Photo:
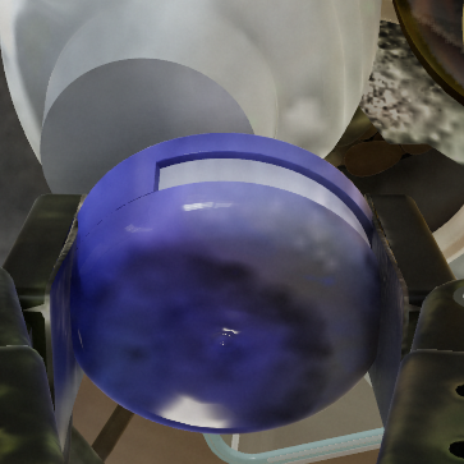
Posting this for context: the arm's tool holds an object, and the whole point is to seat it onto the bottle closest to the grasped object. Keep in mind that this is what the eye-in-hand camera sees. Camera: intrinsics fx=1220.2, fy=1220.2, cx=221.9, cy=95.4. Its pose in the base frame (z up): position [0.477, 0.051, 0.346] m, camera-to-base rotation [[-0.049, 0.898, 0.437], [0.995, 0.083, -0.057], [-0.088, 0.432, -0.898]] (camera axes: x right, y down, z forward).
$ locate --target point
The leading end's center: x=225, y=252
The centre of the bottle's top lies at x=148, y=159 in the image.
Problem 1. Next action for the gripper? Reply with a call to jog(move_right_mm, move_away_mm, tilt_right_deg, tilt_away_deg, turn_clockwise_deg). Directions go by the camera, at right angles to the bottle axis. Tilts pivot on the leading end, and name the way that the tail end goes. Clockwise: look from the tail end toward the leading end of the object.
jog(-12.9, -4.4, -6, -9, 0)

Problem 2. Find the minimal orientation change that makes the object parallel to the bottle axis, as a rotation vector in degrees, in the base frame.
[5, -10, 0]

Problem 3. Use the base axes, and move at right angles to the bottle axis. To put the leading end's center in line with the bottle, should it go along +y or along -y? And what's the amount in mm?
-y, 12 mm

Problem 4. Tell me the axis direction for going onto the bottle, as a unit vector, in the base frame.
[0.00, 0.00, -1.00]

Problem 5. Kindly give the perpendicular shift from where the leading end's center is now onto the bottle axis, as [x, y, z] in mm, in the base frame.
[-6.3, -12.1, 0.0]
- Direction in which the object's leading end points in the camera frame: [0.01, -0.58, 0.81]
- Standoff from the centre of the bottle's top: 12 mm
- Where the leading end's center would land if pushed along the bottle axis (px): x=232, y=206
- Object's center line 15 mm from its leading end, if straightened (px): x=214, y=321
